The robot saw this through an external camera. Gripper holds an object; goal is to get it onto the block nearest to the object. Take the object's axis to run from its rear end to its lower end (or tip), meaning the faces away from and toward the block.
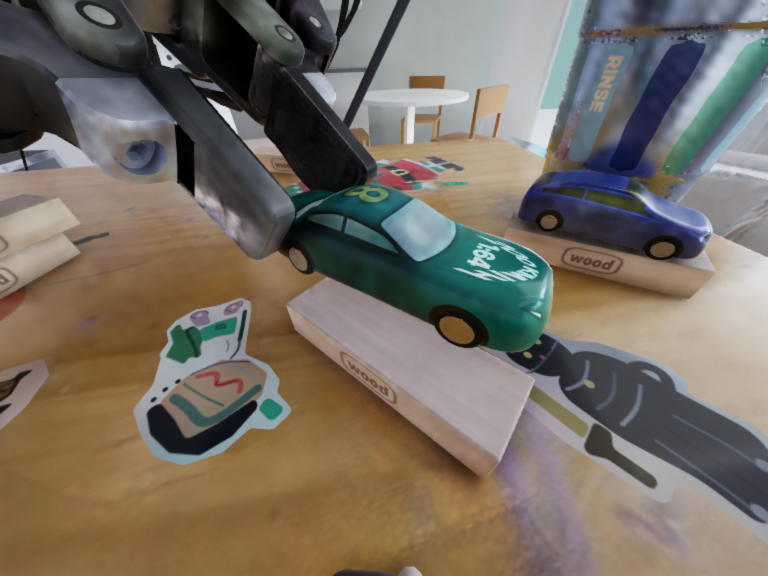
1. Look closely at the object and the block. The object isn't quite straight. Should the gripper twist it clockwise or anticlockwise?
clockwise
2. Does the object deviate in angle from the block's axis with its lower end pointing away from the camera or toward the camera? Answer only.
Toward
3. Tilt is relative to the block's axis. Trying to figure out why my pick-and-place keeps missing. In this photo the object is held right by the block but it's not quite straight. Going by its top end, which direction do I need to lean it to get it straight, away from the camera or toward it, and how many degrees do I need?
Toward the camera, 2°
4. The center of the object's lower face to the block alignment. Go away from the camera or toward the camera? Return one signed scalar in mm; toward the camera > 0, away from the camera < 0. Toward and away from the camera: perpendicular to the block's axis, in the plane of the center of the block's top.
5.5
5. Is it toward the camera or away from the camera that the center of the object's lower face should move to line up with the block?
Toward
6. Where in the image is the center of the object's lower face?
(391, 275)
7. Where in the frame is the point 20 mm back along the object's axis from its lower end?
(393, 204)
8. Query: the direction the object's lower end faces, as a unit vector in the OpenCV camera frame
[0.00, 0.77, 0.64]
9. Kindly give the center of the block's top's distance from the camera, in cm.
8.1 cm
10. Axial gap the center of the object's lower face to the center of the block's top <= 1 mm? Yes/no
No
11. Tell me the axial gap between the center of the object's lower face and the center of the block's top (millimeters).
18.6 mm
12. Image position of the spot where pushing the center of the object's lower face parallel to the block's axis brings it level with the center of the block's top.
(391, 321)
